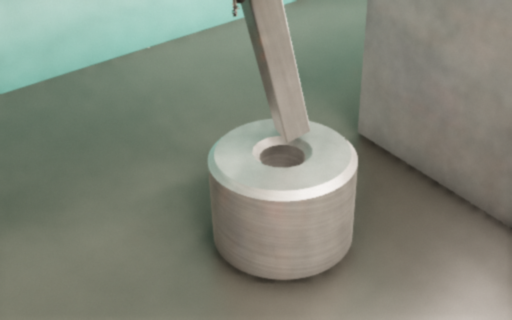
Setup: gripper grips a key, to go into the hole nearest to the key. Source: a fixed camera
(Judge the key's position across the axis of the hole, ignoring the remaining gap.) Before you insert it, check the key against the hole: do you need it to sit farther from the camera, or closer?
Closer

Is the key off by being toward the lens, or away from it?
Away from the lens, 1.8 mm.

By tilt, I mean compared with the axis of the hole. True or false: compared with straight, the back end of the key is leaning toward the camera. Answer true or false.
true

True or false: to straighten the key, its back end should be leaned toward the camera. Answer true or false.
false

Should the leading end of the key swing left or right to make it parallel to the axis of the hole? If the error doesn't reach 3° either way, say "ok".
Left
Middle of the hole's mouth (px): (282, 151)
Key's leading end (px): (292, 130)
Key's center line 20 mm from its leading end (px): (280, 78)
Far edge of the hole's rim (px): (282, 136)
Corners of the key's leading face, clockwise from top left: (274, 128), (298, 116), (311, 132), (287, 144)
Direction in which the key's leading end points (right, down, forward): [0.21, 0.65, 0.73]
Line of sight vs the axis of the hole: 58°
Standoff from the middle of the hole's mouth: 6.0 mm
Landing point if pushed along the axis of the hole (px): (292, 148)
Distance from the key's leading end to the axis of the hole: 3.5 mm
